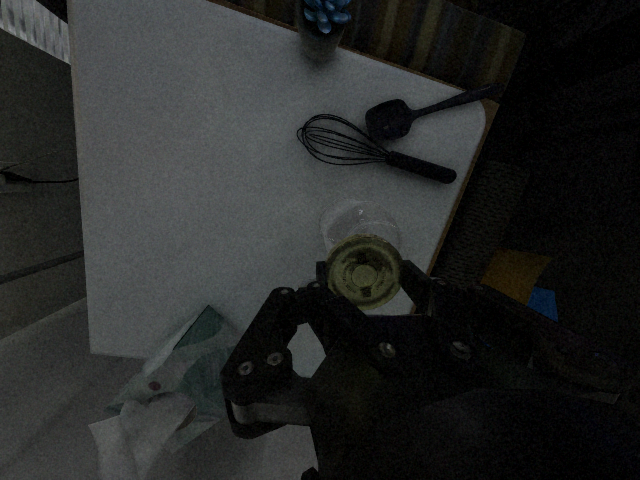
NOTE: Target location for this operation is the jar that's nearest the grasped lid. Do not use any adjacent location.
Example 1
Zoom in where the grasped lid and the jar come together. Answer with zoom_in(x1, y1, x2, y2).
zoom_in(290, 190, 460, 360)
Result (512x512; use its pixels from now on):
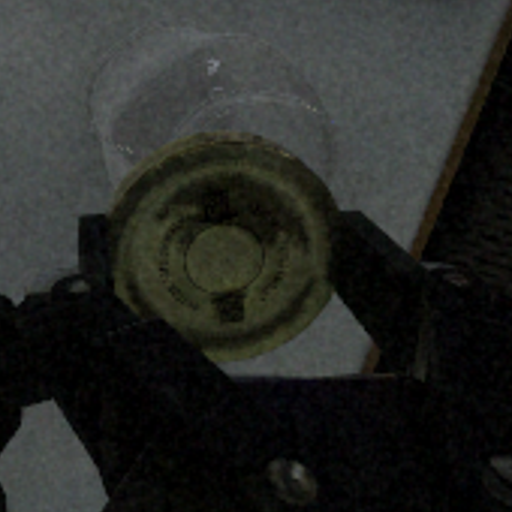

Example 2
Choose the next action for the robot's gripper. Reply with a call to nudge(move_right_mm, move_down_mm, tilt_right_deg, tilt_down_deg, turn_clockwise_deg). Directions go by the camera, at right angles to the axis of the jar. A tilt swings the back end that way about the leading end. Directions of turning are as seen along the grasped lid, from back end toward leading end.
nudge(19.2, -9.0, 4, -2, 0)
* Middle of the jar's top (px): (263, 192)
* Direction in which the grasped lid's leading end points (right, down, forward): [-0.01, -0.29, 0.96]
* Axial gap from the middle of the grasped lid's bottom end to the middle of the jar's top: 16 mm
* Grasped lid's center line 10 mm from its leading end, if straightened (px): (225, 257)
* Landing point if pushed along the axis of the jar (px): (200, 221)
